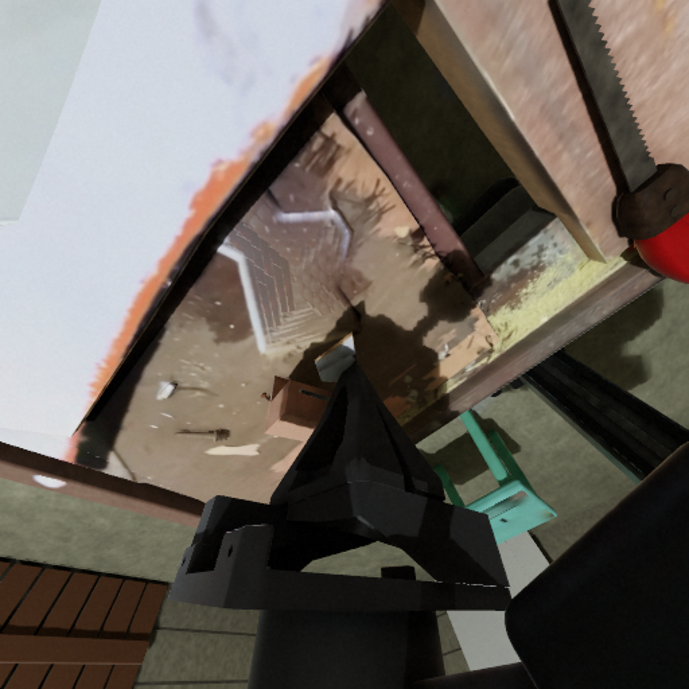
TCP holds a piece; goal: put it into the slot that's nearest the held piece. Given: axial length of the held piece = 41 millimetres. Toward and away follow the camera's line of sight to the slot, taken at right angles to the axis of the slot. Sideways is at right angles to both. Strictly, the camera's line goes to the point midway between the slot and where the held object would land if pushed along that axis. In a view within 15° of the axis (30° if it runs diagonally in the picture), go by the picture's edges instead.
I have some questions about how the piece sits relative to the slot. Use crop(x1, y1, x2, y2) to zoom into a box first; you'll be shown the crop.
crop(250, 290, 390, 430)
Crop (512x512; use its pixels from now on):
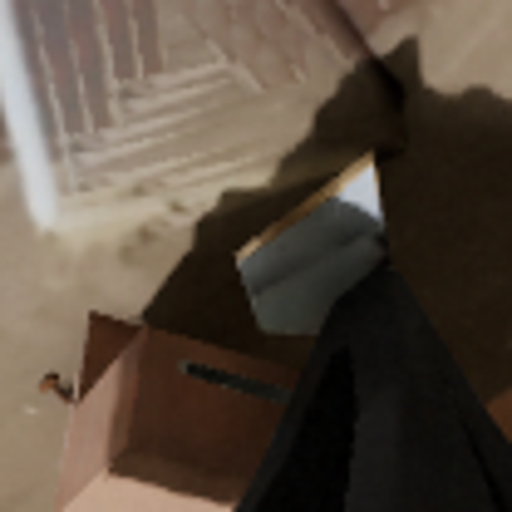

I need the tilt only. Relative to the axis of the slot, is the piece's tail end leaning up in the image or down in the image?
up

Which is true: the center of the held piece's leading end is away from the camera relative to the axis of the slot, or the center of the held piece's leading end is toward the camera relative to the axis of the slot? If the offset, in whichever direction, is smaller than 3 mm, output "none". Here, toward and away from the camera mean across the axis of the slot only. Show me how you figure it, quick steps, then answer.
Leading end at [278, 333], slot at [249, 386]
Gap along the axis ≈ 18.5 mm
Pushed straight in, it lands at [232, 375]
Its miss has a component of 5.6 px toward the camera
Scale that way ≈ 4.4 px/mm
Offset = 5.6 / 4.4 = 1.3 mm
Answer: none
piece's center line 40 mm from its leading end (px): [365, 162]
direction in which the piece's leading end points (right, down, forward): [-0.37, 0.73, 0.58]
